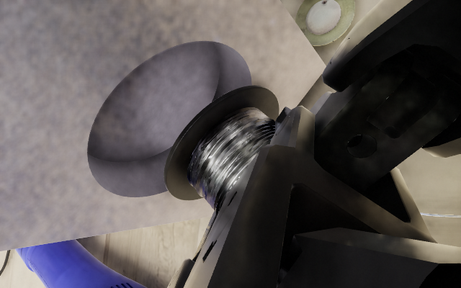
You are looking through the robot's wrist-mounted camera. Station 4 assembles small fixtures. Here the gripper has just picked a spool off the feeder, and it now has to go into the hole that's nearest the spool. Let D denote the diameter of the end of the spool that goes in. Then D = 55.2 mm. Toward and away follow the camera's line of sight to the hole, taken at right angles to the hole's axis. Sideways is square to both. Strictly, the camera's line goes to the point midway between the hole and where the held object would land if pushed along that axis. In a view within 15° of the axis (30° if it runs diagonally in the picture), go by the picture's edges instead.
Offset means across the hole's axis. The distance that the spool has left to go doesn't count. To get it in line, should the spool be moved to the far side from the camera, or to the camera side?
To the camera side, 24.6 mm.
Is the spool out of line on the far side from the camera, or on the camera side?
On the far side from the camera, 24.6 mm.
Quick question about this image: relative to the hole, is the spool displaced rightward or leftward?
It's displaced rightward.
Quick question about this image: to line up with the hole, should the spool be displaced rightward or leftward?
It should be displaced leftward.
